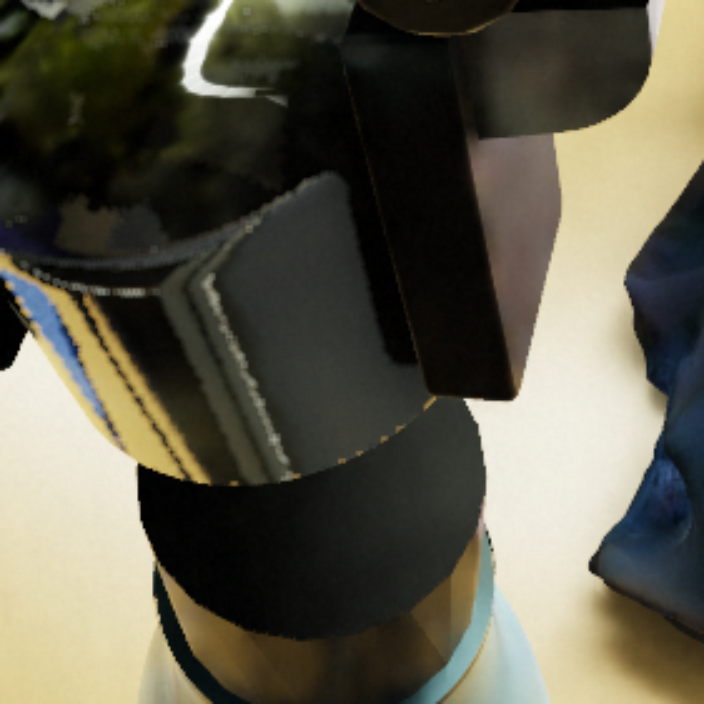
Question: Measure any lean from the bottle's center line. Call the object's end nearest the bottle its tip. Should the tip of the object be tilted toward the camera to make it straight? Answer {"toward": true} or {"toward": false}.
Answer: {"toward": false}
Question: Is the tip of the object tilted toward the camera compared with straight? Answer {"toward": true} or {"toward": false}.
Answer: {"toward": true}
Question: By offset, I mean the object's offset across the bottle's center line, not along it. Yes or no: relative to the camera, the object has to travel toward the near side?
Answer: Yes
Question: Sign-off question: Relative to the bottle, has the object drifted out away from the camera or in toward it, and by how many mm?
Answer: Out away from the camera, 7.9 mm
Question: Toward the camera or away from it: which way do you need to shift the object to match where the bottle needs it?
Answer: Toward
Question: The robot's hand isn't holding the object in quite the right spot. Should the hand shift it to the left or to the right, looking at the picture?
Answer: It should shift it to the right.
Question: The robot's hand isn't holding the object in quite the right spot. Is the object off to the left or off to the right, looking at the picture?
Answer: It's off to the left.
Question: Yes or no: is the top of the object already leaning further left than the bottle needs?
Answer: yes
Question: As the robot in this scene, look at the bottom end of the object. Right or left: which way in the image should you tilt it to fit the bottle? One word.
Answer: left
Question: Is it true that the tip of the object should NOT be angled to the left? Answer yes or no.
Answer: no
